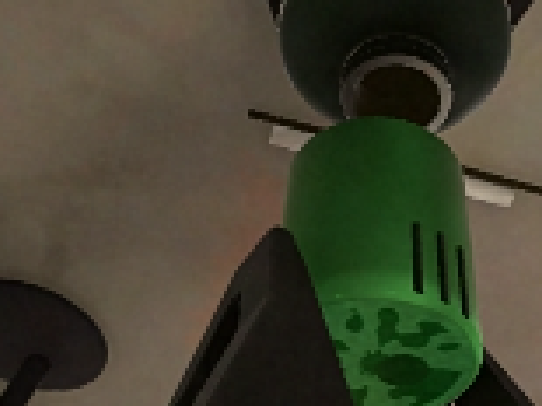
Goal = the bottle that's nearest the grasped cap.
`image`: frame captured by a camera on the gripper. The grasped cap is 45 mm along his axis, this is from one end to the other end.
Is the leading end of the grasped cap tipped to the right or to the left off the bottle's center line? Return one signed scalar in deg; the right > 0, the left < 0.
0
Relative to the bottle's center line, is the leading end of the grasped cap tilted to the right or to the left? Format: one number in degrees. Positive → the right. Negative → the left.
0
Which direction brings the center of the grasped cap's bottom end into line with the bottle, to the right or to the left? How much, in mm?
Right, 4.5 mm
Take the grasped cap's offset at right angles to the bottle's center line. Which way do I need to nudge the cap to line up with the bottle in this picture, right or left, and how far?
Right, 4.5 mm
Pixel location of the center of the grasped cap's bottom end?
(375,187)
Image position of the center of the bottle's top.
(396,103)
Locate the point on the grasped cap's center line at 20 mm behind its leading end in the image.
(375,256)
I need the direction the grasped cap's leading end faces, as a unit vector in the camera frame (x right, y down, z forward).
[0.05, -0.76, 0.65]
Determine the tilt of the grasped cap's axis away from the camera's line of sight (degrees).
41 deg
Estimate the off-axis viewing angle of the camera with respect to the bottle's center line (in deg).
35 deg
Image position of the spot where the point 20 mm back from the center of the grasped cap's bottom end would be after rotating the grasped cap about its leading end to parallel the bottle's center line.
(374,257)
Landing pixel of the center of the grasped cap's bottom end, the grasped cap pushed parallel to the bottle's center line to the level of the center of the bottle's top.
(376,109)
